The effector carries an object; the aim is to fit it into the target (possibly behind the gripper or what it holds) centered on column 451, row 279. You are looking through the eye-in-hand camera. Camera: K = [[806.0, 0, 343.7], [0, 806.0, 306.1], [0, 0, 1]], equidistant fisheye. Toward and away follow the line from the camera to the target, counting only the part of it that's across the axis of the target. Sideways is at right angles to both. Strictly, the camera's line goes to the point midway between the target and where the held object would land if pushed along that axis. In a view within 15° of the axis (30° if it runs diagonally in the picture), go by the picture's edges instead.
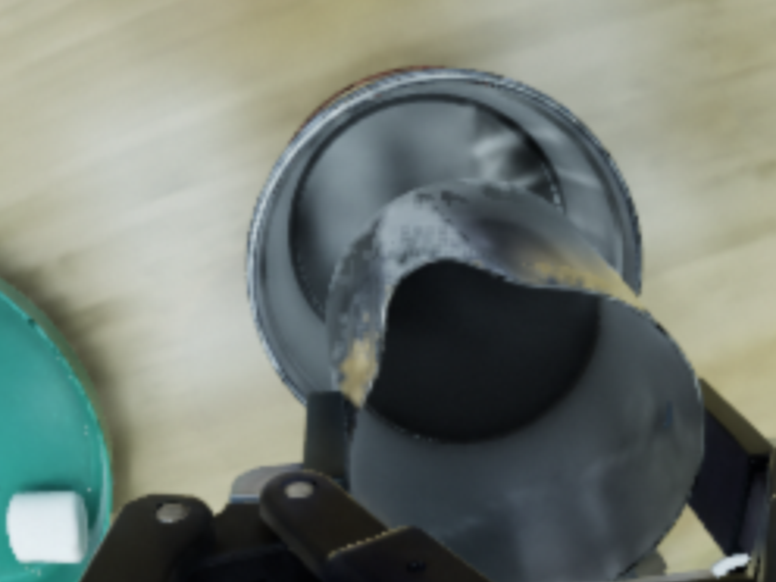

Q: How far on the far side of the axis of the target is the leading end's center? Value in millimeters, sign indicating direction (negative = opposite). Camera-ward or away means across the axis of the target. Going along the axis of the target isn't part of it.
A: 12

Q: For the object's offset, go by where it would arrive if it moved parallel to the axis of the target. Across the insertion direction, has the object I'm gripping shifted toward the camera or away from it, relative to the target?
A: It has shifted away from the camera.
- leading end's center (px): [467, 319]
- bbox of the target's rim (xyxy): [253, 80, 637, 454]
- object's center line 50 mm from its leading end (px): [499, 390]
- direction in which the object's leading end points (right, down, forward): [0.00, -0.30, 0.95]

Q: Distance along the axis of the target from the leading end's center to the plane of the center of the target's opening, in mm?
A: Can't tell exactly at this size: about 0 to 22 mm. A closer look would help.
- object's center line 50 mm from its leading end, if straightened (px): [499, 389]
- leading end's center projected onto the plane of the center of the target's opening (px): [466, 317]
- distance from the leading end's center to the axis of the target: 12 mm
